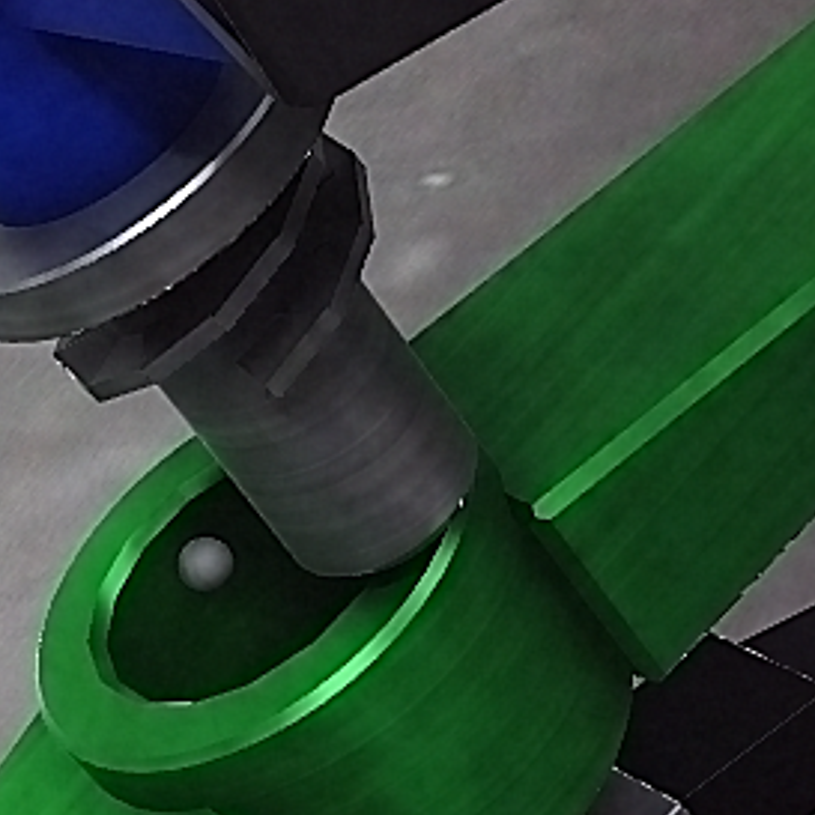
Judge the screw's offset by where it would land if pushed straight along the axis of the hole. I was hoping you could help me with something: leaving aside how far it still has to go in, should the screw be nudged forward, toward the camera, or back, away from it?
back
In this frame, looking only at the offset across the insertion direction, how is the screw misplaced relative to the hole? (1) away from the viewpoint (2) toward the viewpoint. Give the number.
2
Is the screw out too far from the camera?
No
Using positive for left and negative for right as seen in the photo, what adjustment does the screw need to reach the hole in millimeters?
+8 mm
